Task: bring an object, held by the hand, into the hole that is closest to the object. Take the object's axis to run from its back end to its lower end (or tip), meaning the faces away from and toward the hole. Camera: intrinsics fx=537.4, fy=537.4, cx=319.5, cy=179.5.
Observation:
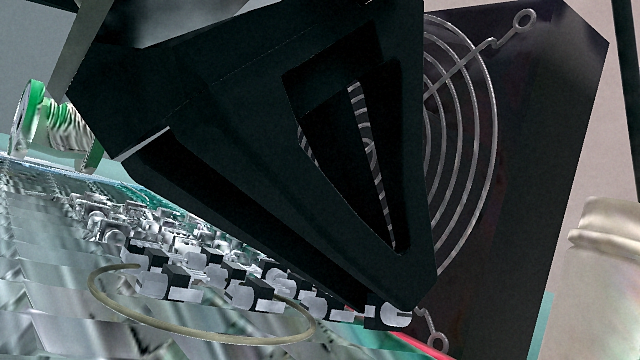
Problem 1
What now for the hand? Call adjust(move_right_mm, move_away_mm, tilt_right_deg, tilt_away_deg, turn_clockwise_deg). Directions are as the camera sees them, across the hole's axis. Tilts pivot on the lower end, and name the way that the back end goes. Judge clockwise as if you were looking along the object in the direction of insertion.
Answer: adjust(-2.4, -2.5, 11, -10, 0)
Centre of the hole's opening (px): (371, 337)
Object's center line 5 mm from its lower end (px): (383, 311)
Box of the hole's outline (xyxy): [318, 321, 424, 353]
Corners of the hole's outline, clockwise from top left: (318, 321), (384, 329), (424, 353), (355, 346)
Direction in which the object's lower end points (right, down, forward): [-0.10, 0.97, -0.22]
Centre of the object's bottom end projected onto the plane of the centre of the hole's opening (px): (380, 338)
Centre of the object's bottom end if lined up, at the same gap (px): (373, 329)
